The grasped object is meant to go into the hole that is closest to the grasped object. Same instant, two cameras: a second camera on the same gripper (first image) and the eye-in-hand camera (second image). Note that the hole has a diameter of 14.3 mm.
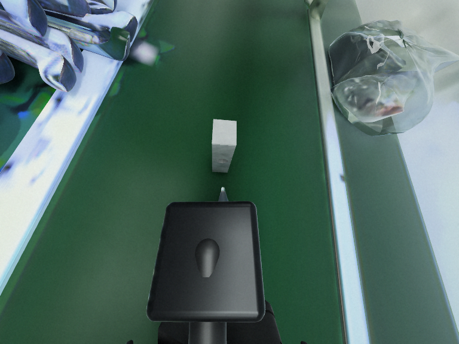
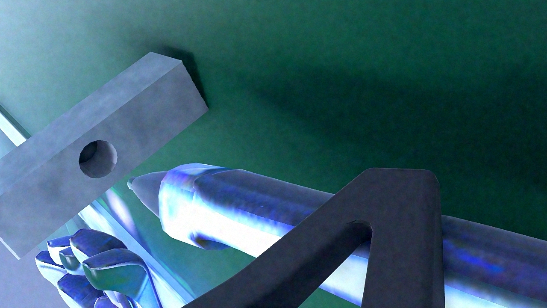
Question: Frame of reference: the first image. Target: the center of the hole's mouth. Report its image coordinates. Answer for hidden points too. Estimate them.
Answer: [222, 161]
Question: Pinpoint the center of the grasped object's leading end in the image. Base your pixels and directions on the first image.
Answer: [223, 187]
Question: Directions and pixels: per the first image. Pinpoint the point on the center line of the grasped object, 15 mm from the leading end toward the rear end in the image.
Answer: [223, 200]
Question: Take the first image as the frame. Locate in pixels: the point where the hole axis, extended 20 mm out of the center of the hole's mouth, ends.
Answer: [221, 176]
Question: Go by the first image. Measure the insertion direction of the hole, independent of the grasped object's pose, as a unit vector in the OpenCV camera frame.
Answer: [0.02, -0.95, 0.30]
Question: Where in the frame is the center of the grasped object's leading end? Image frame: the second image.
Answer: [130, 182]
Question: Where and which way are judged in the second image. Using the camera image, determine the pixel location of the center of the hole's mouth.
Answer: [98, 159]
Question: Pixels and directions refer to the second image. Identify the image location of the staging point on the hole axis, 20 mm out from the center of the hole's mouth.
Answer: [119, 174]
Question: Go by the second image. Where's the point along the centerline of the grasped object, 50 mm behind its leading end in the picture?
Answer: [225, 212]
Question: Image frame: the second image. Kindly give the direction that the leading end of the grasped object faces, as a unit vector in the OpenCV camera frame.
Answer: [-0.66, -0.12, 0.74]
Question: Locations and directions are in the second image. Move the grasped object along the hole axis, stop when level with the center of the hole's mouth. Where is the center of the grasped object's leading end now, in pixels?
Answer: [93, 155]
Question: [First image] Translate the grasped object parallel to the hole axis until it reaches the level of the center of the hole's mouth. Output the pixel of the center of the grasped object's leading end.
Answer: [223, 161]
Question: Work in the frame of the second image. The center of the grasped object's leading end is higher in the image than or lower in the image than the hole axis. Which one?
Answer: higher
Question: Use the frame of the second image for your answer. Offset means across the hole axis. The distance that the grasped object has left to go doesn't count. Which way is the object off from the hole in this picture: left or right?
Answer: left
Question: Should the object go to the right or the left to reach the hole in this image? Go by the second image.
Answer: The right
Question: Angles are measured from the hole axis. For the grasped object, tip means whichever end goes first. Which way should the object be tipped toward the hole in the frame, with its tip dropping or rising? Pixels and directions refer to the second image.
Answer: rising
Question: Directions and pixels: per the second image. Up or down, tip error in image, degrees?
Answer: Down 7°
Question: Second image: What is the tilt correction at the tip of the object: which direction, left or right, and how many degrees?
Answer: Right, 6°
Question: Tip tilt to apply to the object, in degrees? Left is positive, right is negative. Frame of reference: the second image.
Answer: -6°
